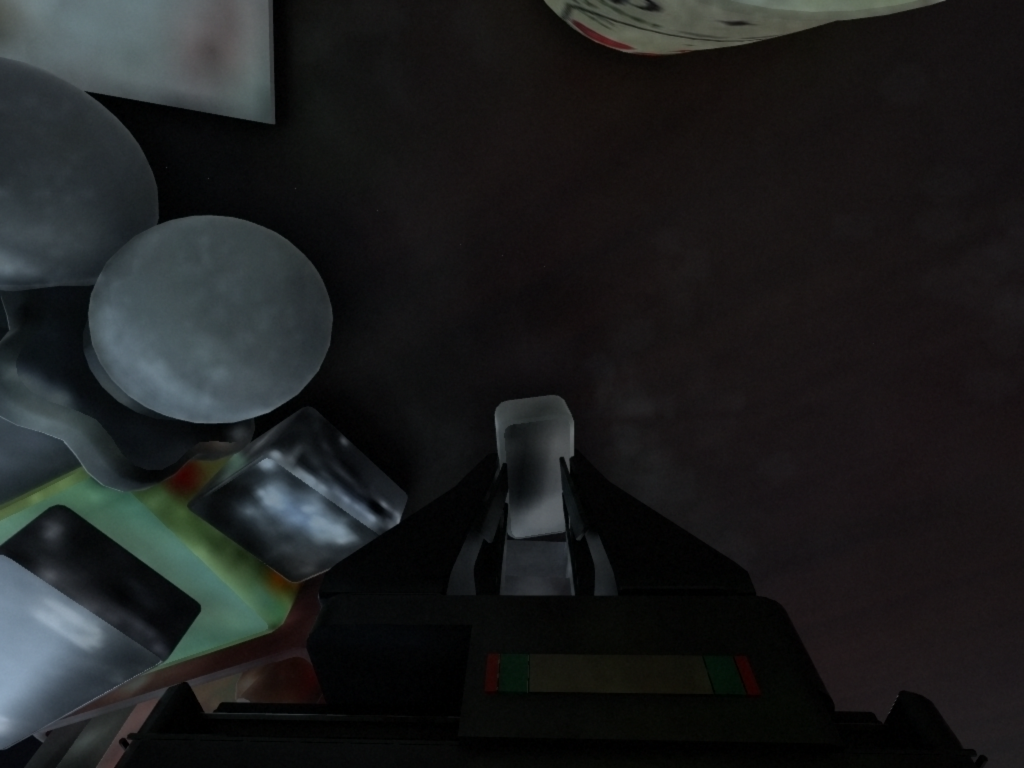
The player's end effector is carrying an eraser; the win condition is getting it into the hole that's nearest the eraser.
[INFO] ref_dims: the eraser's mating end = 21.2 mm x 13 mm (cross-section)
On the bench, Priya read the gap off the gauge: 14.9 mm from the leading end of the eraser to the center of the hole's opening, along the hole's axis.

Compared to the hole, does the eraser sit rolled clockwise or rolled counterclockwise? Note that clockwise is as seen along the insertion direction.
Counterclockwise

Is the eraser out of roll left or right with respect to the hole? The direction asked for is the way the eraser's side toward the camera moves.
Right

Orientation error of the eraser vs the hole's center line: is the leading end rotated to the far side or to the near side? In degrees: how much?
1° to the near side

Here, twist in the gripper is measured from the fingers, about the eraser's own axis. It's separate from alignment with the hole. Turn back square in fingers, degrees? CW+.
+10°

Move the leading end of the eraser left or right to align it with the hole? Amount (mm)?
0.2 mm left

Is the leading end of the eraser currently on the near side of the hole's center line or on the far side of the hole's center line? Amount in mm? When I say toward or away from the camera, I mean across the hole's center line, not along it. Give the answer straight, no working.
0.1 mm to the near side

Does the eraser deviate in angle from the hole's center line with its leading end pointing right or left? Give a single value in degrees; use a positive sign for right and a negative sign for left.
4

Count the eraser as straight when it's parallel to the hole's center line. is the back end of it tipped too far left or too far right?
left

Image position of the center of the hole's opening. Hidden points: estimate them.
(535, 558)

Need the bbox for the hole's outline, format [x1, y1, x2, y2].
[497, 539, 573, 578]

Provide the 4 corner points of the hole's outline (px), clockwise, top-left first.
(500, 539), (569, 542), (573, 578), (497, 575)

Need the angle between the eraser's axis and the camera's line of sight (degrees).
49

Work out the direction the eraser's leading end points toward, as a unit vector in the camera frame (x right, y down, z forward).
[0.06, 0.90, 0.43]

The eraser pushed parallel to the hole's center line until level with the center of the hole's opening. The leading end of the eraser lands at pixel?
(535, 558)
